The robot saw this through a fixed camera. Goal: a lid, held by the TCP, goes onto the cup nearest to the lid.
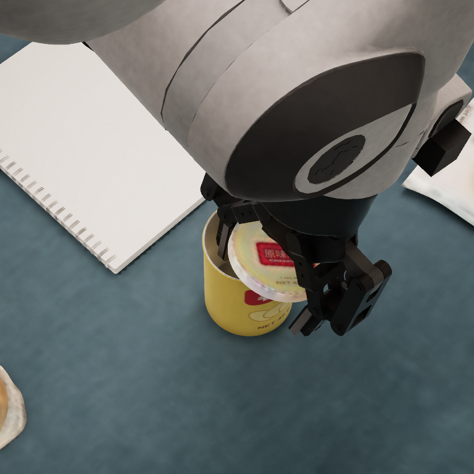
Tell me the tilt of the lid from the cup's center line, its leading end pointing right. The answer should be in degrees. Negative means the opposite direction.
-14

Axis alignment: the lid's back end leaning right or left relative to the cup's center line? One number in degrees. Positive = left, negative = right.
-14

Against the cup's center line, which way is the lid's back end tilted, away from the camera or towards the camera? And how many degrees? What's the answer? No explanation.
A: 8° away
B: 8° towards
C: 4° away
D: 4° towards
A

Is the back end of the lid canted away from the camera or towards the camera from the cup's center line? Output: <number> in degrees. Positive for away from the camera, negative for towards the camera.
8

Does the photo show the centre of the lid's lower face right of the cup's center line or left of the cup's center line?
right

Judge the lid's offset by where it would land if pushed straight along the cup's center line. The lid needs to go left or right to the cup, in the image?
Left

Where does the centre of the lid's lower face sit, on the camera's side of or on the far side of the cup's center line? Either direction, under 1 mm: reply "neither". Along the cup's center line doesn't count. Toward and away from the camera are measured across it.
camera's side

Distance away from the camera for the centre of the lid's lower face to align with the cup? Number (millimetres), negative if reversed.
20
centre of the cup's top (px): x=251, y=239
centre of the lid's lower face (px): x=279, y=257
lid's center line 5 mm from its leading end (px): x=281, y=253
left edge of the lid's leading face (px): x=227, y=246
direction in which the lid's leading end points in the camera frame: [-0.27, 0.59, 0.76]
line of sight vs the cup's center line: 30°
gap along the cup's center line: 13 mm
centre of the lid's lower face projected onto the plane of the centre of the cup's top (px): x=278, y=267
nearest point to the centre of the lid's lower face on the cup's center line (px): x=251, y=229
